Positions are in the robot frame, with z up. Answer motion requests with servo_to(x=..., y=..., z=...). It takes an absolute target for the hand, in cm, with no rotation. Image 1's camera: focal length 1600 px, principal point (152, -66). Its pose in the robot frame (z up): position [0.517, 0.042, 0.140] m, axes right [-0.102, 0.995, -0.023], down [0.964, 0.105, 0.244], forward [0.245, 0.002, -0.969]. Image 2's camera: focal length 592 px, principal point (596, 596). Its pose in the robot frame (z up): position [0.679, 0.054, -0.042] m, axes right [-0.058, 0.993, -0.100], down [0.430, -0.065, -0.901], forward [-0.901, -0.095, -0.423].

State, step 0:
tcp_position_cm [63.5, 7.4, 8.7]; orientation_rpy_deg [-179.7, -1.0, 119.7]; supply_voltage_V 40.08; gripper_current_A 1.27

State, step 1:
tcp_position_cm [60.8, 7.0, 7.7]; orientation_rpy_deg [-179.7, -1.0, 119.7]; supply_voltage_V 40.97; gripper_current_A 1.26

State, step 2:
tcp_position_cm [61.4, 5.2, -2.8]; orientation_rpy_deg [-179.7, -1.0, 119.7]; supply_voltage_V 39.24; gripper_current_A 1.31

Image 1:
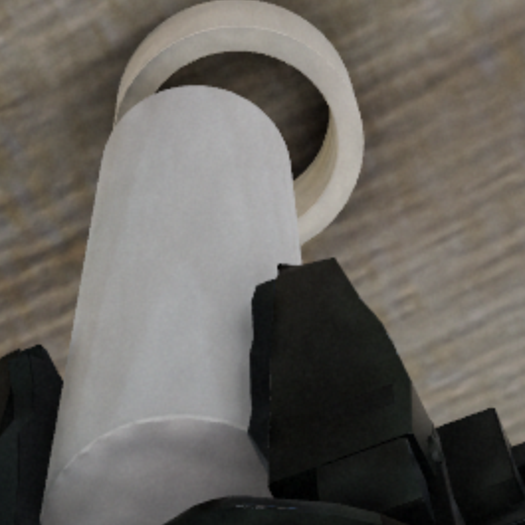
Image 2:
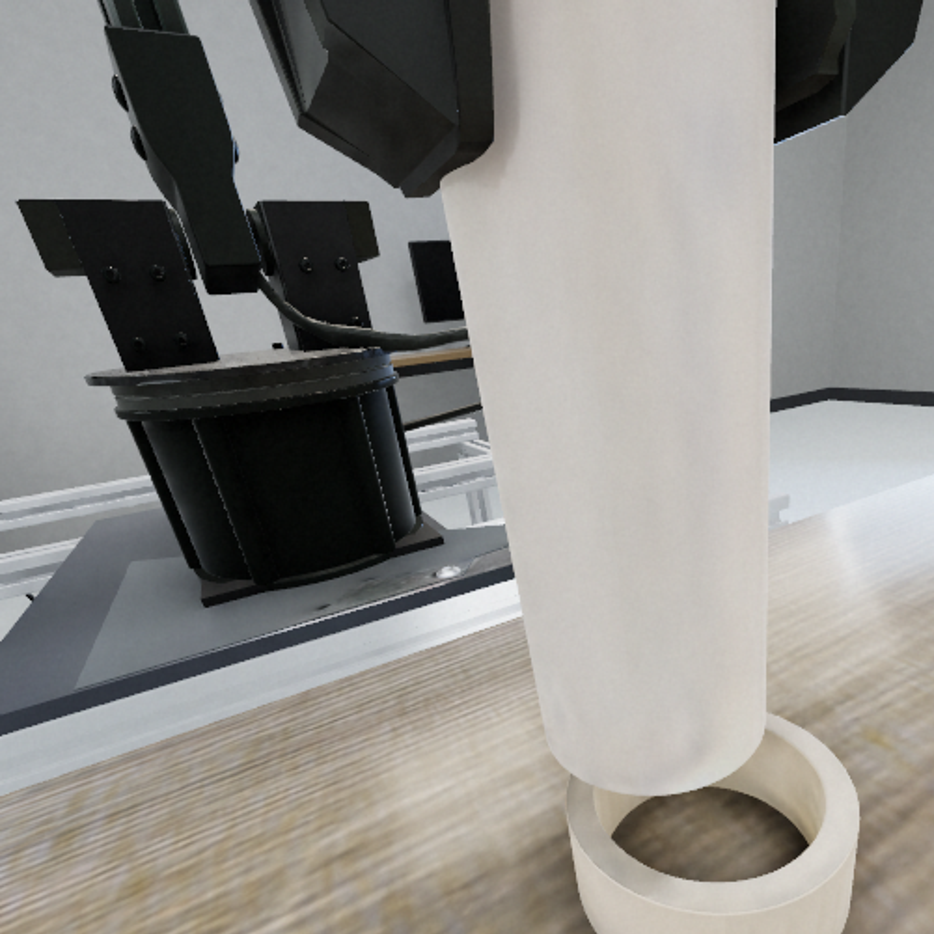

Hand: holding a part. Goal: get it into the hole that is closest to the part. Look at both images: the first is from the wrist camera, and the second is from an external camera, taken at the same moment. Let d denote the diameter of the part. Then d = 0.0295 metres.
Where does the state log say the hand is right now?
[61.4, 5.2, -2.8]

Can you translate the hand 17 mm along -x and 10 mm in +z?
servo_to(x=59.7, y=5.2, z=-1.8)

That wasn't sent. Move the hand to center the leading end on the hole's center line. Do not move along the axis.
servo_to(x=61.4, y=5.9, z=-2.8)

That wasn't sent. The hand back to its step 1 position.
servo_to(x=60.8, y=7.0, z=7.7)
